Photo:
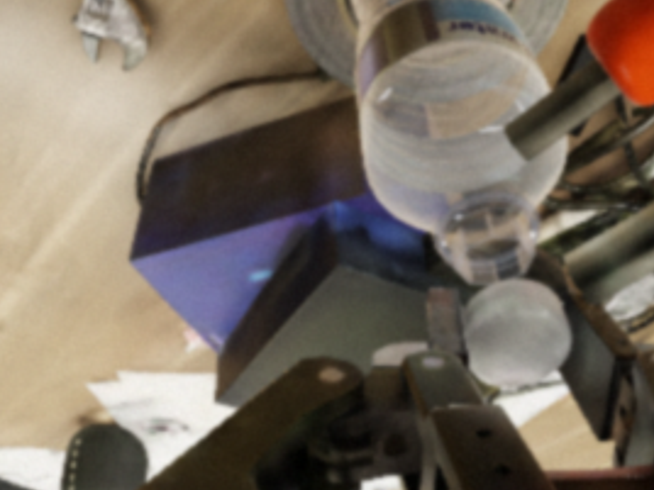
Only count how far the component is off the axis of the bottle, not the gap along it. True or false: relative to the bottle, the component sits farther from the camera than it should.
True
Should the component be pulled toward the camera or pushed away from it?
pulled
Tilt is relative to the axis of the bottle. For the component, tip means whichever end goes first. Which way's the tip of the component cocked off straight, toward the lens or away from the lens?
Away
